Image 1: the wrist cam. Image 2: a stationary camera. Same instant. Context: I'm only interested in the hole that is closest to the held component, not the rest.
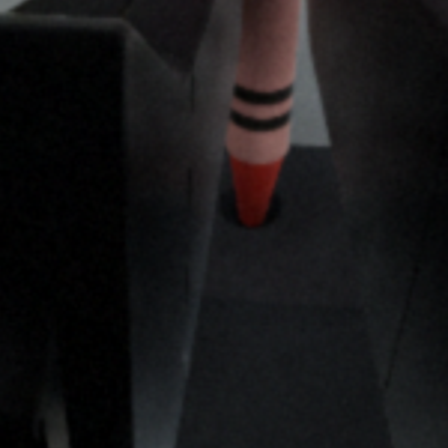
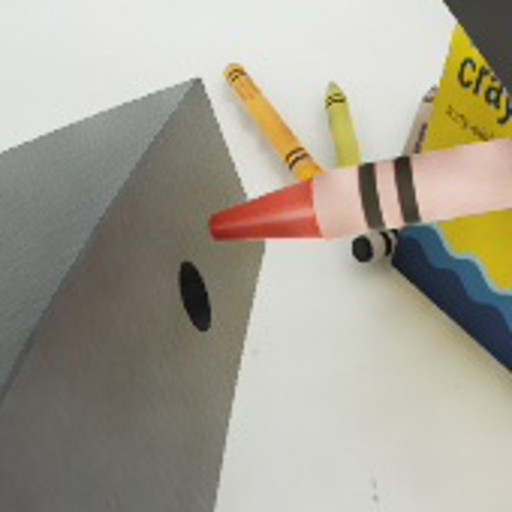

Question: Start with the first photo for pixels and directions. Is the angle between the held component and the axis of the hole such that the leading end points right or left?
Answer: left

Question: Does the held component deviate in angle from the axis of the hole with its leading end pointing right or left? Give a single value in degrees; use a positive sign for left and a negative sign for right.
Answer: 2

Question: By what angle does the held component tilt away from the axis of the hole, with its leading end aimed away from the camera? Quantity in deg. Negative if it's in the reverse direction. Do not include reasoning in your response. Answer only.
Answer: -5

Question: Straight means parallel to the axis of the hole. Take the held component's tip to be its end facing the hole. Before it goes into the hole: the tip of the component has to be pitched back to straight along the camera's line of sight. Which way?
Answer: Away from the lens

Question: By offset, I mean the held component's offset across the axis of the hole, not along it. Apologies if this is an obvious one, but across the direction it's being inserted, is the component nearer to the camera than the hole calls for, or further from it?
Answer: nearer

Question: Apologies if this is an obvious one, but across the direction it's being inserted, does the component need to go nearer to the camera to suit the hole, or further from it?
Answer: further

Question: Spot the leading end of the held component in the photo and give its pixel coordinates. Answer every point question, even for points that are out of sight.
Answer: (251, 220)

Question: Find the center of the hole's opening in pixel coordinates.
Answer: (250, 205)

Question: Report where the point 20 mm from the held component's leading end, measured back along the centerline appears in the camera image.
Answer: (260, 102)

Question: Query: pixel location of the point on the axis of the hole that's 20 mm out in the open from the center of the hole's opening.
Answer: (253, 103)

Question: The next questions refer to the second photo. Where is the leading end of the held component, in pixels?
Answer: (212, 227)

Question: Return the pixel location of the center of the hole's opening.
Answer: (195, 296)

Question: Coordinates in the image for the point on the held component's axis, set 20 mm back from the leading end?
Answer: (377, 195)

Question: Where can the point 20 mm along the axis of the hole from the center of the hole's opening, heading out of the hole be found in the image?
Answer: (345, 253)

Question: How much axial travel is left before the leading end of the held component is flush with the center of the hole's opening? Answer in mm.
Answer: 6.2 mm

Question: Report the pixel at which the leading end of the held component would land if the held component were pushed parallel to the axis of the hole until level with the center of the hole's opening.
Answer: (166, 242)

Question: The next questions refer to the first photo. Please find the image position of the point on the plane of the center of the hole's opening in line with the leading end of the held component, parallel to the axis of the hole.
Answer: (250, 249)
